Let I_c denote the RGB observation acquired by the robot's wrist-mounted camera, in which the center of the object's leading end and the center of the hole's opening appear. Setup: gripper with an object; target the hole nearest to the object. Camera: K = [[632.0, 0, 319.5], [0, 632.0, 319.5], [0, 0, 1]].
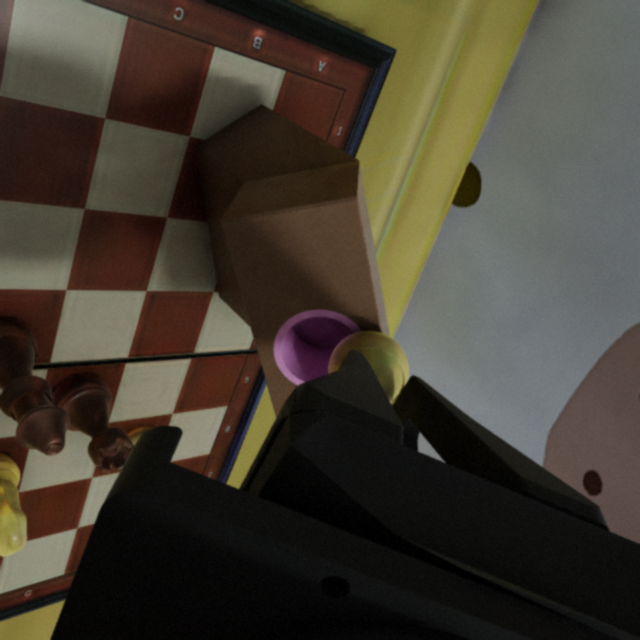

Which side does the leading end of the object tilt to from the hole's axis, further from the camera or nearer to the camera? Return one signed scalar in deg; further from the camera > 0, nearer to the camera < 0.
2
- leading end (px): (368, 363)
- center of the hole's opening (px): (320, 352)
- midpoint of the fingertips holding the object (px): (376, 380)
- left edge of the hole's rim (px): (281, 349)
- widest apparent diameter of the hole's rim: 80 px
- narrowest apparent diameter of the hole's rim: 68 px
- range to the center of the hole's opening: 21.0 cm
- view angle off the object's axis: 30°
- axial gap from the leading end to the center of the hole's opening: 3.4 mm
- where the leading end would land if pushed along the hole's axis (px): (368, 358)
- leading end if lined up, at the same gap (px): (320, 357)
